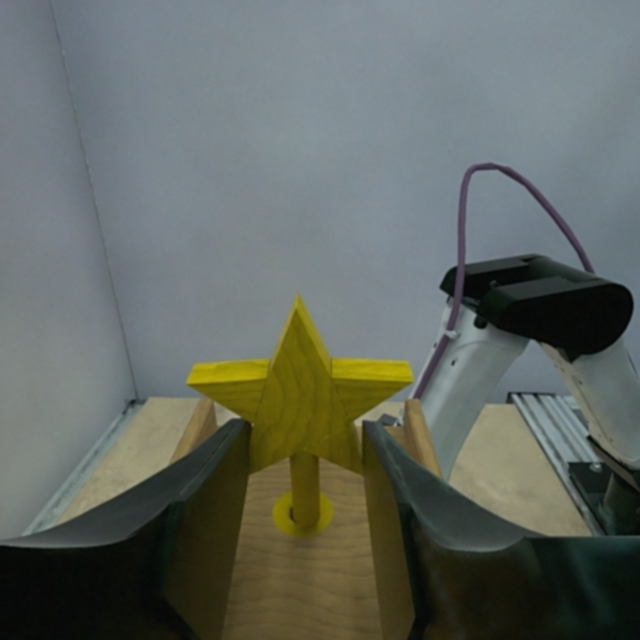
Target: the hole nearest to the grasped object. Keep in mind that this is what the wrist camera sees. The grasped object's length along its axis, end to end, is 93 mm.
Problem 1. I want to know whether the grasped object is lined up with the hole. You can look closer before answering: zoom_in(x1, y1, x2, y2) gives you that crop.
zoom_in(220, 410, 380, 570)
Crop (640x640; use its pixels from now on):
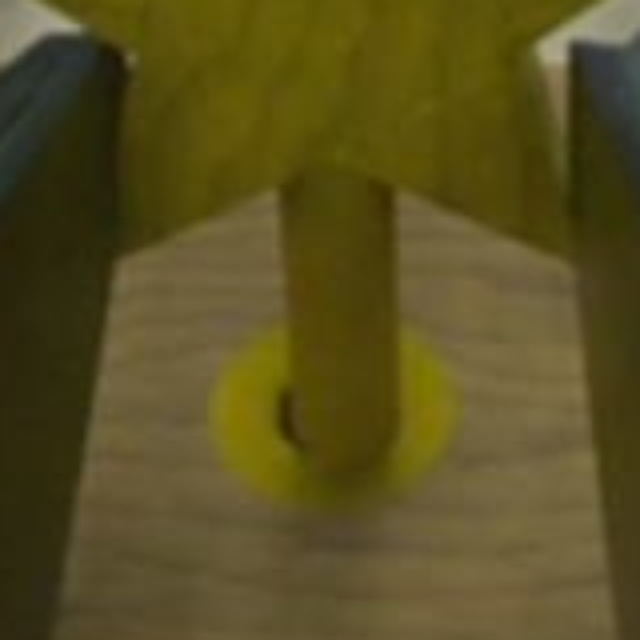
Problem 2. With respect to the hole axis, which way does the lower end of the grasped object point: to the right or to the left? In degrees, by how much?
0°
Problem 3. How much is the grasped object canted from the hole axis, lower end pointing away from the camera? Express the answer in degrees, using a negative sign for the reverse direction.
+4
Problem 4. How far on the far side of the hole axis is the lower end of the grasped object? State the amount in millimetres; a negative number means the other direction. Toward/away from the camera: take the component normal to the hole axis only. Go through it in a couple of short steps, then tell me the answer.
Lower end at (349, 437), hole at (331, 404)
Gap along the axis ≈ 2.2 mm
Pushed straight in, it lands at (350, 454)
Its miss has a component of 51.3 px nearer to the camera
Scale that way ≈ 8.38 px/mm
Offset = 51.3 / 8.38 = 6.1 mm
So: -6.1
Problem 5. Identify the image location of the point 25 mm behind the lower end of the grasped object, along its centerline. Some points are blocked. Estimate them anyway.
(340, 249)
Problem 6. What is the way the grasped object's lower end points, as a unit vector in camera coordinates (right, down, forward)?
[0.02, 0.88, 0.47]
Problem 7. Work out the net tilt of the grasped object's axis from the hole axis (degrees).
4°
